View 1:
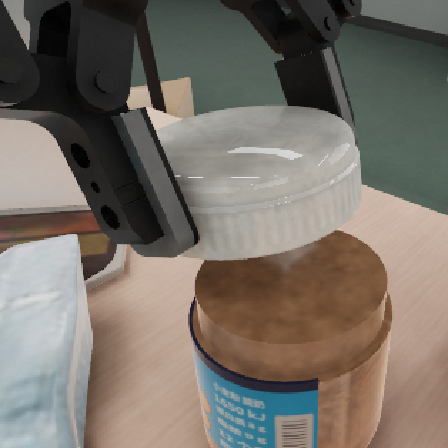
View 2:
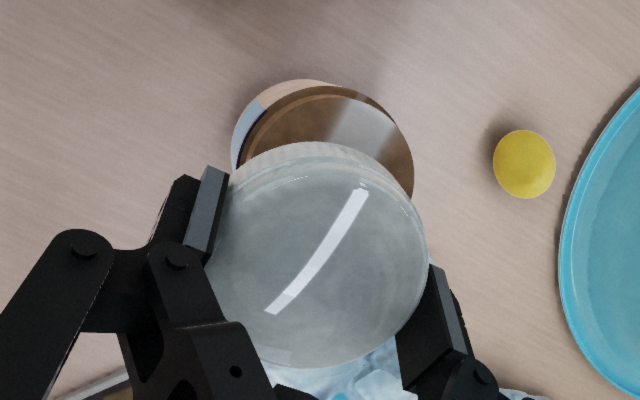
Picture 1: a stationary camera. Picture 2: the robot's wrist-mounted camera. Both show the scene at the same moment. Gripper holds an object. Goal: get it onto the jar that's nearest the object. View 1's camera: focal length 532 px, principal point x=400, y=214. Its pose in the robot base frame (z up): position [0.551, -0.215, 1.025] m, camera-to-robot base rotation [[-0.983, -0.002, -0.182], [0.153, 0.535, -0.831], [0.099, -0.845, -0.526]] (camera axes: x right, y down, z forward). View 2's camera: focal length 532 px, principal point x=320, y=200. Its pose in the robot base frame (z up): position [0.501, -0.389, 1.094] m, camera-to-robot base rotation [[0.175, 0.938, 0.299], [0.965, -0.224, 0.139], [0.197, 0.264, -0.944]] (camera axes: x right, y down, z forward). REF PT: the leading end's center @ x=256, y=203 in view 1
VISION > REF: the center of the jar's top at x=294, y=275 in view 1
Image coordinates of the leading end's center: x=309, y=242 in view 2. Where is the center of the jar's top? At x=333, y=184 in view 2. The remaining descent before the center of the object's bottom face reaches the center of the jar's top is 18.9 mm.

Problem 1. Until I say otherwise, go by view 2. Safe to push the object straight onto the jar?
Not yet. Swing the object's tail end 4 deg right and 8 deg up in the image, pivoting on its leading end. Move the object 12.2 mm right and 14.7 mm up in the image. Then guide it straight on.
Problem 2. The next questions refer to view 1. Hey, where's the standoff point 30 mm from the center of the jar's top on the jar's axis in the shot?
x=293, y=197
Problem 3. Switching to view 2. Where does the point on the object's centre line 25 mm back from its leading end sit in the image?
x=319, y=283
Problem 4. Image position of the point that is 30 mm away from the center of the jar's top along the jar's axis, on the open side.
x=354, y=207
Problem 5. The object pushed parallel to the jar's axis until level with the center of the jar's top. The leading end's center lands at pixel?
x=300, y=225
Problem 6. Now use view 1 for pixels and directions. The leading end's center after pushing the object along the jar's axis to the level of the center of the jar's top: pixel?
x=259, y=249
